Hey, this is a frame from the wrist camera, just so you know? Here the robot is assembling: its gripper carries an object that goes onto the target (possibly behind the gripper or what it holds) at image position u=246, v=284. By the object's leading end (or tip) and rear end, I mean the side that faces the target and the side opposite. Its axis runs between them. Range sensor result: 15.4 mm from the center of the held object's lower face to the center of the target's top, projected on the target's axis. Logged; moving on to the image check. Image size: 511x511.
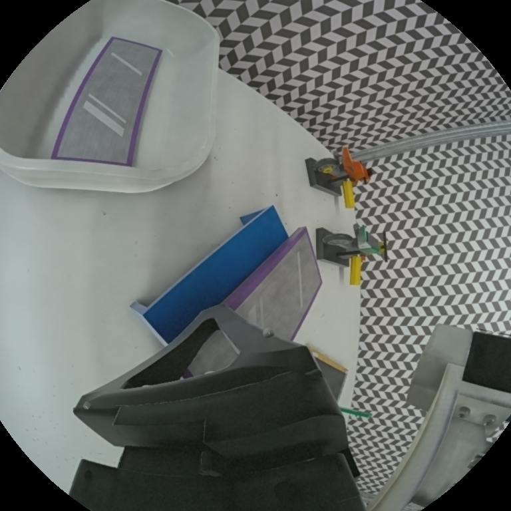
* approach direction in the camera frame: [-0.70, 0.09, 0.71]
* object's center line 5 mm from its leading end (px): [277, 307]
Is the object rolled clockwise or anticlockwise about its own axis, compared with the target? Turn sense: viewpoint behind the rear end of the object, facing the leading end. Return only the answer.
clockwise
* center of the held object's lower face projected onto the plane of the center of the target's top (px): [258, 305]
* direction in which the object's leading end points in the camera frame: [-0.79, 0.12, 0.60]
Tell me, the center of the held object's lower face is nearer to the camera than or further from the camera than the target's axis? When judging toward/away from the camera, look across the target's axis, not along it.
further
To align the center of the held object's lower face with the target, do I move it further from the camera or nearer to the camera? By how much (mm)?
nearer, 15 mm
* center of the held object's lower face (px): [272, 307]
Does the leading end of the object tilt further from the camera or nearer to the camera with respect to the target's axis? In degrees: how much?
nearer, 7.9°
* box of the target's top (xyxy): [141, 204, 302, 386]
